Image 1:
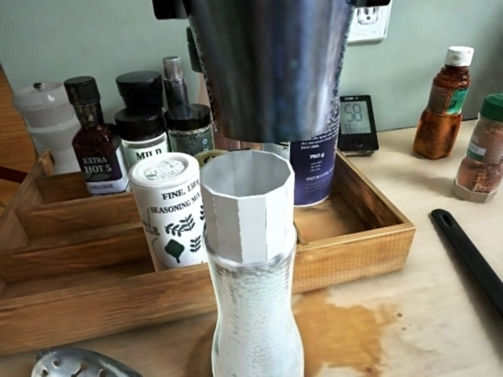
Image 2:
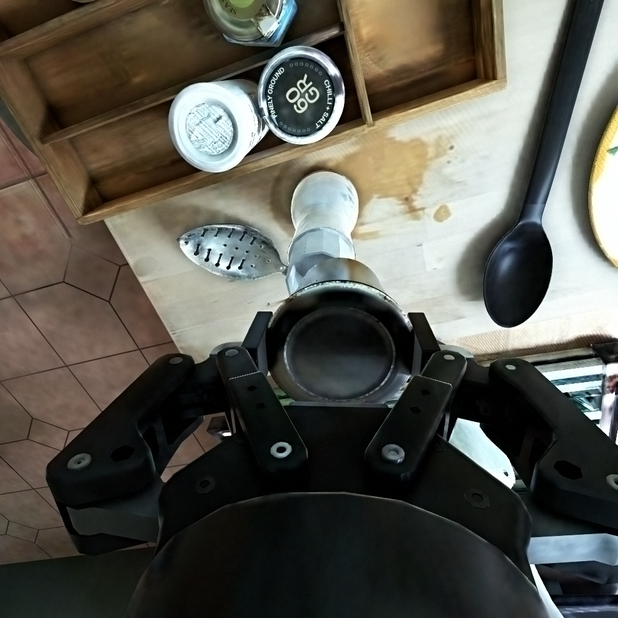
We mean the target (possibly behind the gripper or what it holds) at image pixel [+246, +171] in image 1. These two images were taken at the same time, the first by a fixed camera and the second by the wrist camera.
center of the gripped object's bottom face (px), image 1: (273, 123)
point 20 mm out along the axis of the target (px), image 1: (243, 128)
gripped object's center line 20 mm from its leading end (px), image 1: (271, 71)
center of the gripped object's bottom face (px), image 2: (339, 298)
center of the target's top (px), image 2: (319, 283)
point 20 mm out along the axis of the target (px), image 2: (318, 299)
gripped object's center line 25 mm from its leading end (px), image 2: (339, 317)
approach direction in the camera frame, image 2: [0.05, -0.52, 0.85]
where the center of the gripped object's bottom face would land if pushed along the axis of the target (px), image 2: (339, 280)
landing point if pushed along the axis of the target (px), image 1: (273, 169)

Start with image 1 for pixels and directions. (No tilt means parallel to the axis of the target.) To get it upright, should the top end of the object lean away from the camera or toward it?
toward

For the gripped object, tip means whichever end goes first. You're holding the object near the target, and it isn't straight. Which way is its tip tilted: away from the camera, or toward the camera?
toward

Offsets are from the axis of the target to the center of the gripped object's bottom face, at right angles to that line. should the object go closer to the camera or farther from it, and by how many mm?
closer to the camera, 1 mm

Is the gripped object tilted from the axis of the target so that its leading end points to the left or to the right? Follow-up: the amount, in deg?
right, 1°
